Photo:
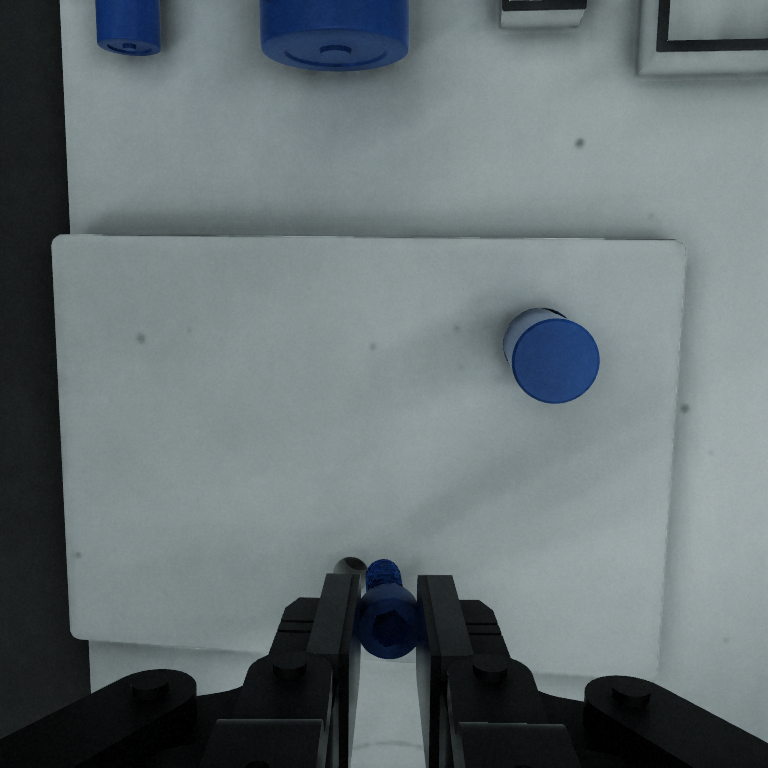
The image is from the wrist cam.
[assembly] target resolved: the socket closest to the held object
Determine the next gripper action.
Swing the held object's back end 9° left and 4° farther from the camera, pivoting on its leading end. Shift the held object 0.0073 m left and 0.0082 m farther from the camera. Then slide it straight in.

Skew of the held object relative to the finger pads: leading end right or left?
Left
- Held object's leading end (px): (383, 575)
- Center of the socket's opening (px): (351, 574)
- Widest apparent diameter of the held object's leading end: 36 px
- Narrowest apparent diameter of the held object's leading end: 33 px
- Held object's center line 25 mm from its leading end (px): (389, 623)
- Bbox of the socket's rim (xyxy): [333, 557, 368, 591]
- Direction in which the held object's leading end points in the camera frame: [-0.05, -0.13, 0.99]
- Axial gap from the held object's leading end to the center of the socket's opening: 0.0129 m
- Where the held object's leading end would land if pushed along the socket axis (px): (389, 555)
